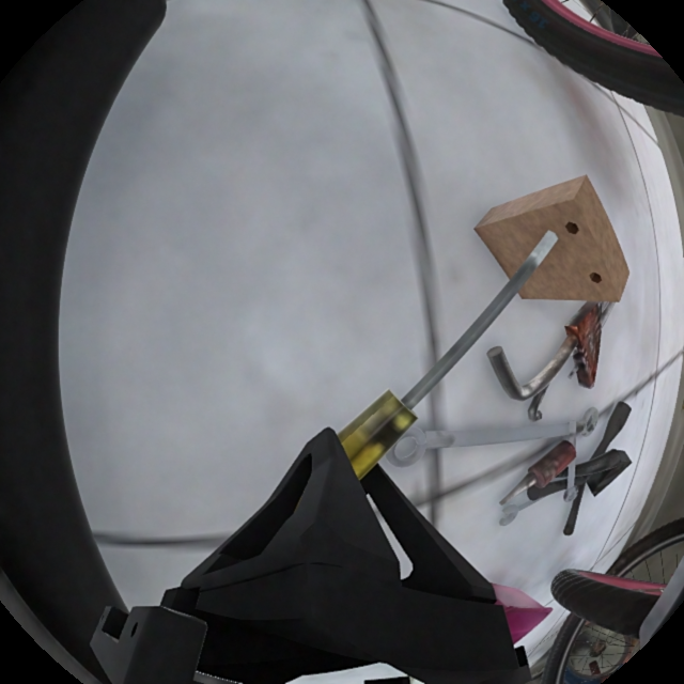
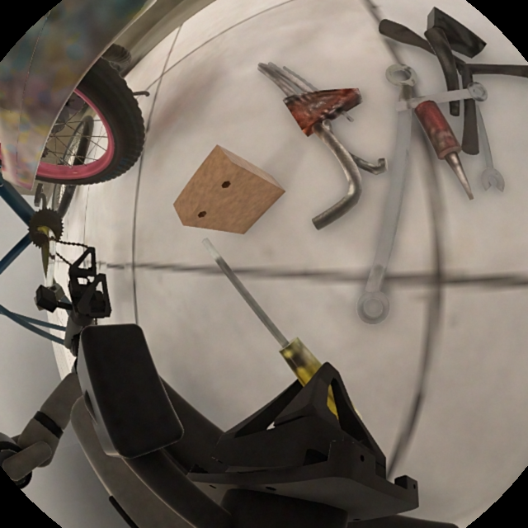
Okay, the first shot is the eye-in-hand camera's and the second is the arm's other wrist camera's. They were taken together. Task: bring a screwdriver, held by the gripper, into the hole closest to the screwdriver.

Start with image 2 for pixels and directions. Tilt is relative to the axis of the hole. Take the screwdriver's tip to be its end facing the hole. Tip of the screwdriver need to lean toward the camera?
No
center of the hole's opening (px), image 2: [202, 214]
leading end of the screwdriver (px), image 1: [552, 235]
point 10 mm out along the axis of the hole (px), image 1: [565, 239]
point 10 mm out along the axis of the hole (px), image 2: [207, 223]
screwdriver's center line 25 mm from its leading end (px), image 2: [222, 265]
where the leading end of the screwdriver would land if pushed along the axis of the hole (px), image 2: [194, 222]

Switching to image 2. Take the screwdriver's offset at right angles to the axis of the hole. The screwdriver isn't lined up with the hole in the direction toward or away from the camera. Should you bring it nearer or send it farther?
Nearer
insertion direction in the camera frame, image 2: [-0.53, -0.79, 0.32]
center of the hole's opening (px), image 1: [572, 228]

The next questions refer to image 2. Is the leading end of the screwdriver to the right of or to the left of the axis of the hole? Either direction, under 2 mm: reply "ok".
left

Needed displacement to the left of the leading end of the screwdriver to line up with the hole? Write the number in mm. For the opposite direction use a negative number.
-8.0
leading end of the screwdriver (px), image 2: [204, 240]
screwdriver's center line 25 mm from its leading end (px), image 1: [524, 273]
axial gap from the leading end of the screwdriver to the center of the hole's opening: 19.9 mm
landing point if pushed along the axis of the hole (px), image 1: [565, 212]

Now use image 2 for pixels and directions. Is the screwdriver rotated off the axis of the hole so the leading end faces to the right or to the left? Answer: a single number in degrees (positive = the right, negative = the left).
-5

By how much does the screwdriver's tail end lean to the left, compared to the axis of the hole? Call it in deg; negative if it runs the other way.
-5
